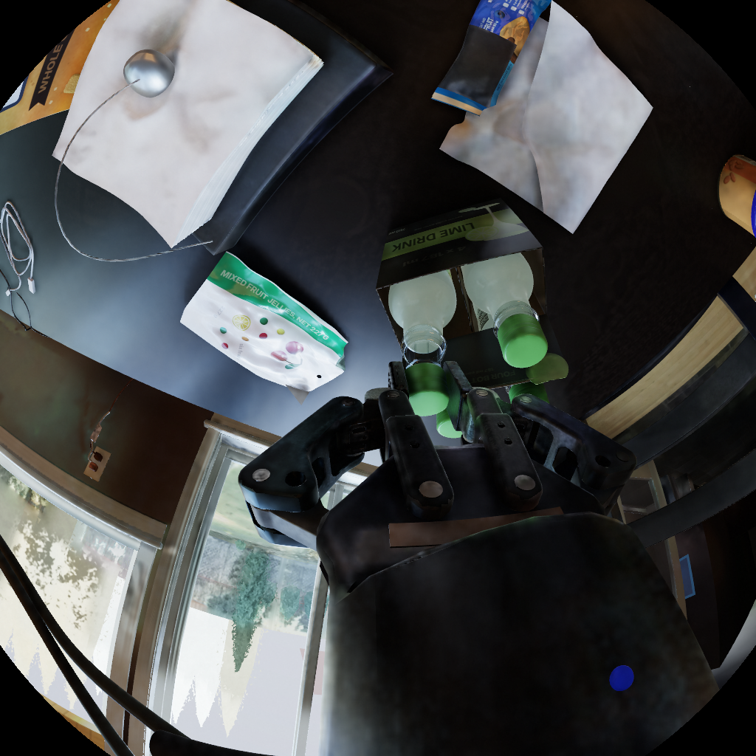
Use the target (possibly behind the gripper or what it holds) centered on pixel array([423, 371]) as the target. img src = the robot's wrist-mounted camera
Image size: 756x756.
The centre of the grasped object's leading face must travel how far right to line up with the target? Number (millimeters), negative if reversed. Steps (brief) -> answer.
Leading end at (422, 377), target at (423, 371)
Gap along the axis ≈ 4.5 mm
Pushed straight on, it lands at (422, 371)
Its miss has a component of 1.1 px left
Scale that way ≈ 1.81 px/mm
Offset = 1.1 / 1.81 = 0.6 mm
=> 0.6

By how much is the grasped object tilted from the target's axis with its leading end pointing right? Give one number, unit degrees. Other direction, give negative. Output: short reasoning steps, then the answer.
Leading end at (422, 377)
10 mm back along its center line: (424, 392)
If it were straight, that would be at (423, 391)
The difference has a component of 1.8 px right
At about 1.91 px/mm, that's 1.8 / 1.91 = 0.9 mm
Its rear end leans asin(0.9 / 10) = 5° that way, so its leading end points left
=> -5

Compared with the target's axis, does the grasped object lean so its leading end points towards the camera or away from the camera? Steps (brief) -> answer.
If it were straight, the grasped object would be seen about 47° from end-on
It's seen about 52° from end-on
Its rear end leans 52 - 47 = 5° away from the camera, so its leading end points towards the camera
=> Towards

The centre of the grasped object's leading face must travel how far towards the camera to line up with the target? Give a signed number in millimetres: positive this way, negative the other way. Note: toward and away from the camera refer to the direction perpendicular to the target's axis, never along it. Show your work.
Leading end at (422, 377), target at (423, 371)
Gap along the axis ≈ 4.5 mm
Pushed straight on, it lands at (422, 371)
Its miss has a component of 0.1 px away from the camera
Scale that way ≈ 1.26 px/mm
Offset = 0.1 / 1.26 = 0.1 mm
=> 0.1

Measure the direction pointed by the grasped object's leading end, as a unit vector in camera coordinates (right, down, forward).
[-0.01, -0.79, 0.62]

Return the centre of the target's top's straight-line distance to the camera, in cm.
17.7 cm

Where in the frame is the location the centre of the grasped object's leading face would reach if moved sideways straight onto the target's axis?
(423, 377)

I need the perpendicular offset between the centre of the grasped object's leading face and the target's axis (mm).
0.6
